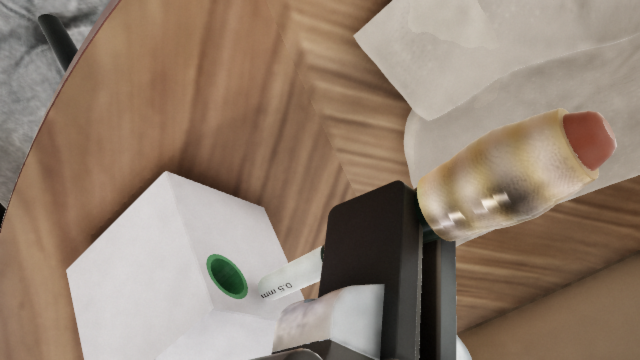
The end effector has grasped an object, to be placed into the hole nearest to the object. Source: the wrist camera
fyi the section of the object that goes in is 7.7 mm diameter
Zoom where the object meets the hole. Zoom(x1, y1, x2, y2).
zoom(190, 190, 350, 350)
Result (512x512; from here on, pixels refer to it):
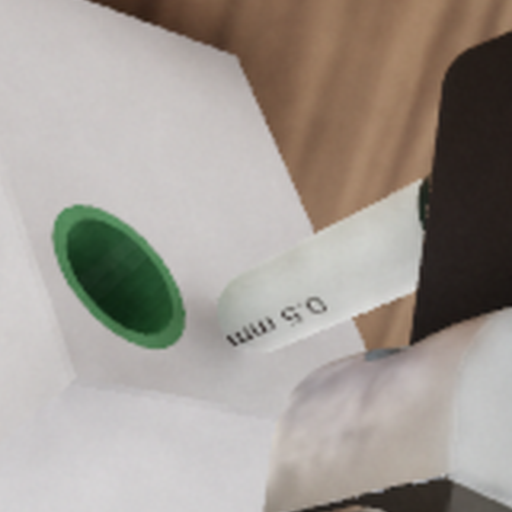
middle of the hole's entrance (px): x=120, y=276
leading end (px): x=237, y=320
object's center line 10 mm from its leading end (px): x=325, y=279
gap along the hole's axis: 1.7 mm
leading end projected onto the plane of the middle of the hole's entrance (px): x=223, y=332
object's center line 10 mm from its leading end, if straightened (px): x=326, y=246
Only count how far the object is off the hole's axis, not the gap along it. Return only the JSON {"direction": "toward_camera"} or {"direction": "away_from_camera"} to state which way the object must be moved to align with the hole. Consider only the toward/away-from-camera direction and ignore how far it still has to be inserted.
{"direction": "toward_camera"}
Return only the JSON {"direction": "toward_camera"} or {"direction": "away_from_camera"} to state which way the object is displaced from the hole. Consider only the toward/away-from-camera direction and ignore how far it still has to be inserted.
{"direction": "away_from_camera"}
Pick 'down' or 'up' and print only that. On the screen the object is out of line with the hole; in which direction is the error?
down
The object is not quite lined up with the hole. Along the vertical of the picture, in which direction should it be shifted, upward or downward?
Upward
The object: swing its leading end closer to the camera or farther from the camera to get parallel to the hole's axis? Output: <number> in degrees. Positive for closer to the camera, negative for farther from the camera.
16
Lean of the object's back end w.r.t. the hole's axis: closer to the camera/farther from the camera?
closer
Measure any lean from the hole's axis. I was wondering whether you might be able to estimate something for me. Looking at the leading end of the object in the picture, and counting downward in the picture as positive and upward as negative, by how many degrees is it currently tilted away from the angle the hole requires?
-11°
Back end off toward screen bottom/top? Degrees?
Toward screen bottom, 11°
